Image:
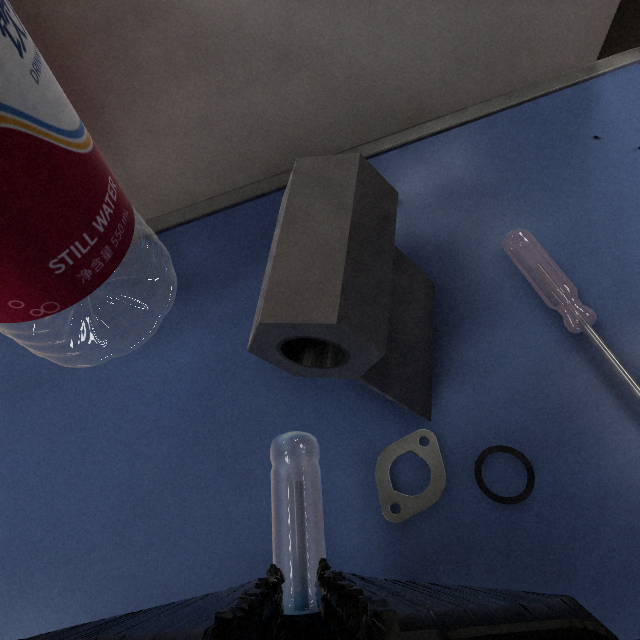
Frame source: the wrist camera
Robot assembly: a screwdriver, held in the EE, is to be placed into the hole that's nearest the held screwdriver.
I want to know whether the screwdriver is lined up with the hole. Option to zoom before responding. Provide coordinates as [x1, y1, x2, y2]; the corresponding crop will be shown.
[110, 290, 460, 640]
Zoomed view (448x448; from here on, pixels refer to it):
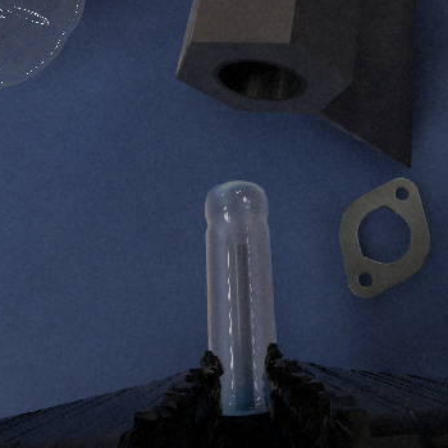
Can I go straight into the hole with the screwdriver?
Not yet. Swing the screwdriver's tail end 12° left and 6° closer to the camera, pivoting on its leading end. Shift the screwdriver 7.8 mm closer to the camera. Then slide it straight in.
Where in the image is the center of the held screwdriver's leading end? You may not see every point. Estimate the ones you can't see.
[235, 181]
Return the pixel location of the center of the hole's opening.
[260, 81]
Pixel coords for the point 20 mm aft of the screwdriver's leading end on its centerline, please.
[240, 290]
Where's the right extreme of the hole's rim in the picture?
[301, 88]
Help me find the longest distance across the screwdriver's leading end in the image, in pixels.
50
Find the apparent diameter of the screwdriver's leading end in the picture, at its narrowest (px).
8
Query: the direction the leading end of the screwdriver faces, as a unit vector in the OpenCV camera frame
[-0.06, -0.93, 0.37]
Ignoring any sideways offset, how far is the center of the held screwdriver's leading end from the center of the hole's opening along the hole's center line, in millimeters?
18.9 mm
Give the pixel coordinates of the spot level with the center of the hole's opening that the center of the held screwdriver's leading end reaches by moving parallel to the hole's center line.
[250, 95]
